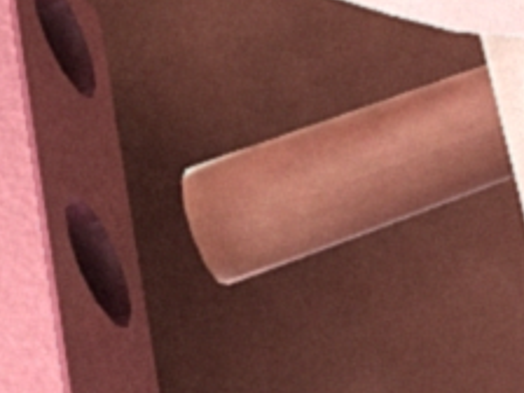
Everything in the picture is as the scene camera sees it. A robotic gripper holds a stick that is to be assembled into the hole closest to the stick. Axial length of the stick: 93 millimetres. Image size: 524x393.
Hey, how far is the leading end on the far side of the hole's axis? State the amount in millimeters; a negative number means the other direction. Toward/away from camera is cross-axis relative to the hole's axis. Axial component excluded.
0.5

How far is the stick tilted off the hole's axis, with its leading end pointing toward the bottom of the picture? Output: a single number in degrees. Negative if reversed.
-2.9

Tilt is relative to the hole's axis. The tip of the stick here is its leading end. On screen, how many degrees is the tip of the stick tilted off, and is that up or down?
2.9°, up

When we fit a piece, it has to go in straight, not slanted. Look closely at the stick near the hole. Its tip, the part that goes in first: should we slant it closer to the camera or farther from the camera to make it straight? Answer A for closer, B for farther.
A
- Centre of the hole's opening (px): (98, 261)
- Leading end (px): (207, 226)
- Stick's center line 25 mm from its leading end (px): (449, 146)
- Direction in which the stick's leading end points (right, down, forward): [-0.90, 0.29, 0.32]
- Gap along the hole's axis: 11.3 mm
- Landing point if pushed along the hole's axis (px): (102, 268)
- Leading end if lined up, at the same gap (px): (203, 220)
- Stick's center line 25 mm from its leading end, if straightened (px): (446, 132)
